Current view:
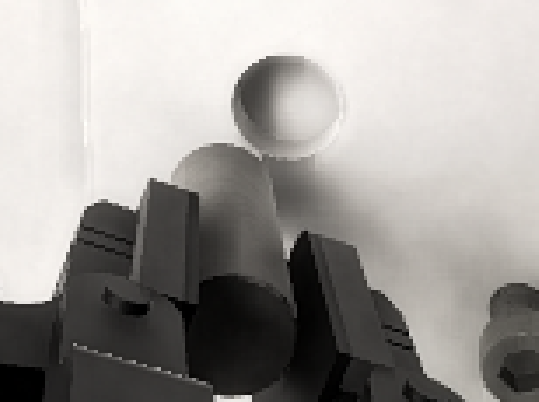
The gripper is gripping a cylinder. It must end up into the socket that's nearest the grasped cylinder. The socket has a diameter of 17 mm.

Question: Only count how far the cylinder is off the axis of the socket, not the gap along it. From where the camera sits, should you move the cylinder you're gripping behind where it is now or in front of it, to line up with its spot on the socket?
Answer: In front
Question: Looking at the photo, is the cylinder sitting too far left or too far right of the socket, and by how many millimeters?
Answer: Too far left, 5.3 mm
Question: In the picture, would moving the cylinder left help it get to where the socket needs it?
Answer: No
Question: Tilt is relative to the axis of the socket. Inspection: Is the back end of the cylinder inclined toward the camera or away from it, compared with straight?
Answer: The back end is inclined 6.5° toward the camera.
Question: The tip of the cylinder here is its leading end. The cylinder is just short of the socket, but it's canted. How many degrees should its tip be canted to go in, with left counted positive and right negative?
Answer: -9.0°
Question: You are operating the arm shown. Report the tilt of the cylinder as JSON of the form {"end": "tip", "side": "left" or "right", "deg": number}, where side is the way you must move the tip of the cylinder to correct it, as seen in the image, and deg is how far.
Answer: {"end": "tip", "side": "right", "deg": 9.0}
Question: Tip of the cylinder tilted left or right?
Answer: Left
